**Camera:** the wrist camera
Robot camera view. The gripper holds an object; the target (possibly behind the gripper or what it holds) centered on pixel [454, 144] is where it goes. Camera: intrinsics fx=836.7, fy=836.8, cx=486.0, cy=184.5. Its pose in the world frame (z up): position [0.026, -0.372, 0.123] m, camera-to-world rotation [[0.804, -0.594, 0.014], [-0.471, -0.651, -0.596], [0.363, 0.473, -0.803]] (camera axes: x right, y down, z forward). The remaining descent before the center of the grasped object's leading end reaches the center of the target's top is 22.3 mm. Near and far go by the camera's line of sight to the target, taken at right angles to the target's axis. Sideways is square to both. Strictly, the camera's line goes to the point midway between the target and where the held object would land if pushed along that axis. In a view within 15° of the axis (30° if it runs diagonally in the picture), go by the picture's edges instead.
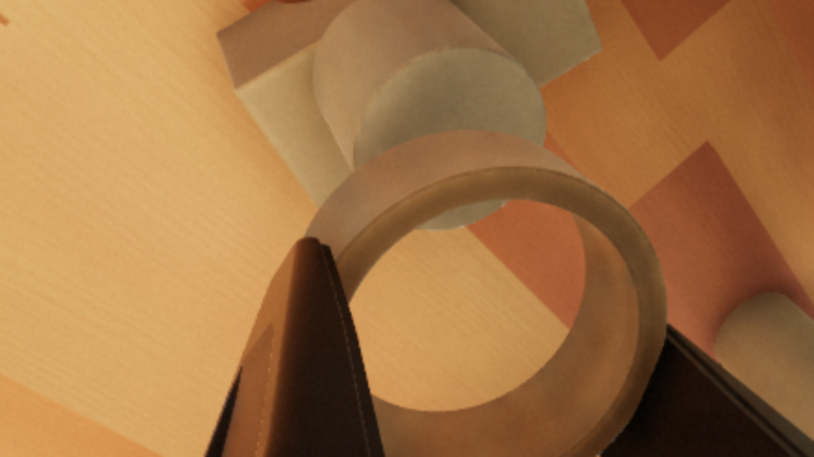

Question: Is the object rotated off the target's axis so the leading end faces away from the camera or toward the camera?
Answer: Away

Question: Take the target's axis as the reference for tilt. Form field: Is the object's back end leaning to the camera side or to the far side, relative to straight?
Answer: The back end leans 12° to the camera side.

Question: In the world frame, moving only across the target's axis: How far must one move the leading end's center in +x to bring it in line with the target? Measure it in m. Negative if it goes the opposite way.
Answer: 0.0103

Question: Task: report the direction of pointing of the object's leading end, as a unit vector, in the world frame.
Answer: [-0.04, -0.21, -0.98]

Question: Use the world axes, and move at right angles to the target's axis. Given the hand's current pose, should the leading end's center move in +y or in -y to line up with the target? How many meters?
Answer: 0.0027 m +y

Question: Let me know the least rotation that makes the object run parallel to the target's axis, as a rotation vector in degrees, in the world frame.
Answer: [12, -2, 0]

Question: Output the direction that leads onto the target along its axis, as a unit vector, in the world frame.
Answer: [0.00, 0.00, -1.00]

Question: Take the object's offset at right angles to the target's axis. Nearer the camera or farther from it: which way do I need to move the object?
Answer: Nearer the camera.

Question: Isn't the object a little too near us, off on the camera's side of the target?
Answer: No

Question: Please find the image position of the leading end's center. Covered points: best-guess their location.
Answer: (458, 290)

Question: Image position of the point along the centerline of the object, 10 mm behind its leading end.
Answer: (481, 328)

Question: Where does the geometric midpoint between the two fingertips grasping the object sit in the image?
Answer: (472, 298)

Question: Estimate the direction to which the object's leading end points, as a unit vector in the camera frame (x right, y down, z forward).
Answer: [-0.29, -0.30, 0.91]

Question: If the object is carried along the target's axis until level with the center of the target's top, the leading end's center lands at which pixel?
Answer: (405, 200)

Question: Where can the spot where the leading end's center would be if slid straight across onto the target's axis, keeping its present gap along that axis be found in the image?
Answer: (517, 225)
